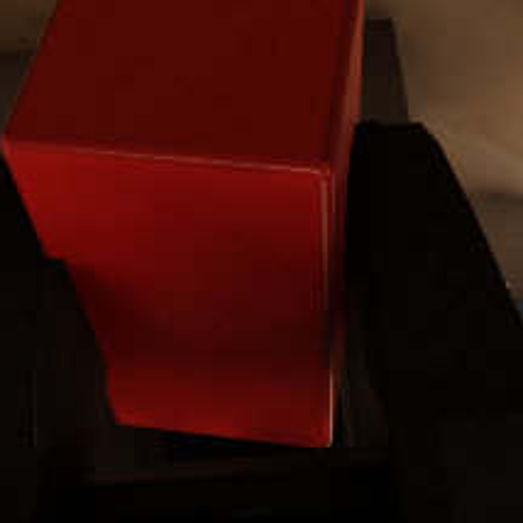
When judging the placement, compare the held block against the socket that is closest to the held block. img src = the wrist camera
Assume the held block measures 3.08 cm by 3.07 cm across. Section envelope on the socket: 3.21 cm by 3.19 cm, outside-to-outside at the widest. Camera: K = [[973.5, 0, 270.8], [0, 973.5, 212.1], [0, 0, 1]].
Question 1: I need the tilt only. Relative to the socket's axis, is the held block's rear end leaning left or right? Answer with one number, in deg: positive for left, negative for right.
-1

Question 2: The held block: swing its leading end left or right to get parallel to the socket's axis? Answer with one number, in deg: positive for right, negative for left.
1

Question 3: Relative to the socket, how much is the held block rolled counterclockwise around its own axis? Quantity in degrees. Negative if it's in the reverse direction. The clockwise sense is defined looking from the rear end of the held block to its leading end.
-12

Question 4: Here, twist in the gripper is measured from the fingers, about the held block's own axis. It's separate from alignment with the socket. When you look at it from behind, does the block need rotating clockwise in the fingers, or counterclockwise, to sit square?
counterclockwise

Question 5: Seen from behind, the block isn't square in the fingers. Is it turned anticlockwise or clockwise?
clockwise

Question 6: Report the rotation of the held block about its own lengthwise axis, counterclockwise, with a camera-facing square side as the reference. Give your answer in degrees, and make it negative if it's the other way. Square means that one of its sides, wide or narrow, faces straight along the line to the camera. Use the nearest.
-17

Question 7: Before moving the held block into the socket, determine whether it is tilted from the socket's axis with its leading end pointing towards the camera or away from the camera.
Towards

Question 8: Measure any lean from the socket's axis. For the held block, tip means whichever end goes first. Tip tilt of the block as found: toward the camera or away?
As found, the tip is tilted 5° toward the camera.
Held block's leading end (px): (239,341)
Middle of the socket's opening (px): (240,354)
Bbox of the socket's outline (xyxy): [135, 253, 356, 466]
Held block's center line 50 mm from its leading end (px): (204,112)
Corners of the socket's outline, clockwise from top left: (136,269), (334,253), (356,448), (135,466)
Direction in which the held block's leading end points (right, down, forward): [0.05, 0.59, 0.81]
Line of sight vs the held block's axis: 29°
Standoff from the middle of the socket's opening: 6 mm
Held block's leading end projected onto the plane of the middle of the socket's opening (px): (242,356)
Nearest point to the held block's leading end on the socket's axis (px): (237,338)
